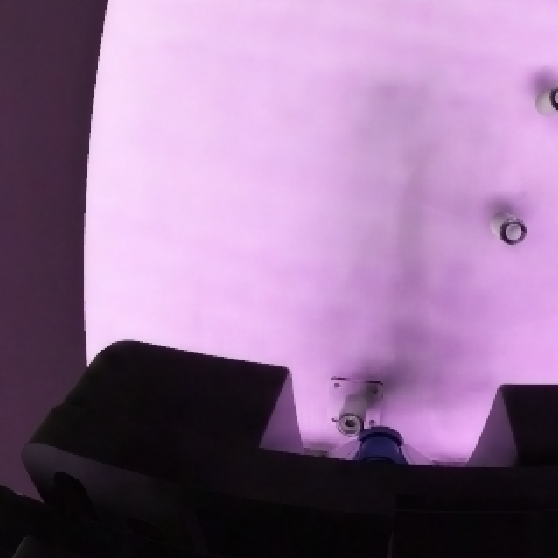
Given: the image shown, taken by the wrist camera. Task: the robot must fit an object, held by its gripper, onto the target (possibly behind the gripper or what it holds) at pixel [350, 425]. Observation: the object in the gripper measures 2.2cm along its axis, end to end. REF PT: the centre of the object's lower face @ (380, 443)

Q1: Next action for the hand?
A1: Tilt the object's back end 7.6° toward the viewer, pivoting on its leading end. Move the object 10 mm to the left and 3 mm toward the viewer. Then guide it straight on.
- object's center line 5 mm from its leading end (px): (379, 453)
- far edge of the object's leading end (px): (377, 460)
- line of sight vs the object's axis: 37.6°
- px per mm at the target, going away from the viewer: 2.8
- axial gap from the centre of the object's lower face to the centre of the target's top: 3 mm
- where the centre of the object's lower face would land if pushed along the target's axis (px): (381, 438)
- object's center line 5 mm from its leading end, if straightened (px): (379, 451)
